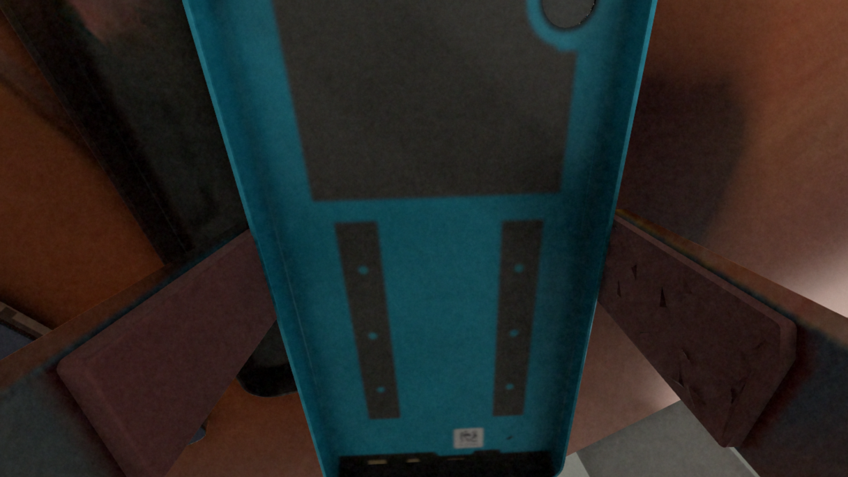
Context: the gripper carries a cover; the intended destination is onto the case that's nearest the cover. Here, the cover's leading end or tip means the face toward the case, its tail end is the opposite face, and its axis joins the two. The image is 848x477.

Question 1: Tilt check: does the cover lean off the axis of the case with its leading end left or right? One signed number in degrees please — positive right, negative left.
+13
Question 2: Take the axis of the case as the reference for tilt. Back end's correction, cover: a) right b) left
a
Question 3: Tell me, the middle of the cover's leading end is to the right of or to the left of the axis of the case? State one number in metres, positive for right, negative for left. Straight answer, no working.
+0.032
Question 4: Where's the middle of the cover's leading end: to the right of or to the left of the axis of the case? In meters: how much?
0.032 m right
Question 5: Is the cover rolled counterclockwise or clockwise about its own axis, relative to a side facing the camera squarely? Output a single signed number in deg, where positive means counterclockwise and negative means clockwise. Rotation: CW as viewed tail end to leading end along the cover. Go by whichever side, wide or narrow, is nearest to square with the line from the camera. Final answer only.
+1
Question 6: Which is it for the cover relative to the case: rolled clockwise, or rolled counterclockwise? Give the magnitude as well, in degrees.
1° counterclockwise
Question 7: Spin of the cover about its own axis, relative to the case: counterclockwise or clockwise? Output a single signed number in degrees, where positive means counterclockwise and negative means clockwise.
+1
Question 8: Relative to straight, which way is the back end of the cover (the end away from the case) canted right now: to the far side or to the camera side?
Camera side
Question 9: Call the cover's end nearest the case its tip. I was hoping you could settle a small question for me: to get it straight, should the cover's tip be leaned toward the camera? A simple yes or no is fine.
Yes
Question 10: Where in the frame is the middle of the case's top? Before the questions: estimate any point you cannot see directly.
(307, 216)
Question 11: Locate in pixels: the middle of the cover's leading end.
(436, 256)
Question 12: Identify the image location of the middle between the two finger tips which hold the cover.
(436, 262)
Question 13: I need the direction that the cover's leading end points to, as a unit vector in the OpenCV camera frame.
[-0.04, -0.42, 0.90]
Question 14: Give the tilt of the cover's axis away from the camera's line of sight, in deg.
26
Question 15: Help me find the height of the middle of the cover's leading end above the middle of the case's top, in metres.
0.028
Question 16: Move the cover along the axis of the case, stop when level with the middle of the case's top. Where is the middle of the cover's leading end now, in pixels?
(414, 203)
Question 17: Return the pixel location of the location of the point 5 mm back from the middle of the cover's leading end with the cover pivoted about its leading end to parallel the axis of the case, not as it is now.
(441, 269)
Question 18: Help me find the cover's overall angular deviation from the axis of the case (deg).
18
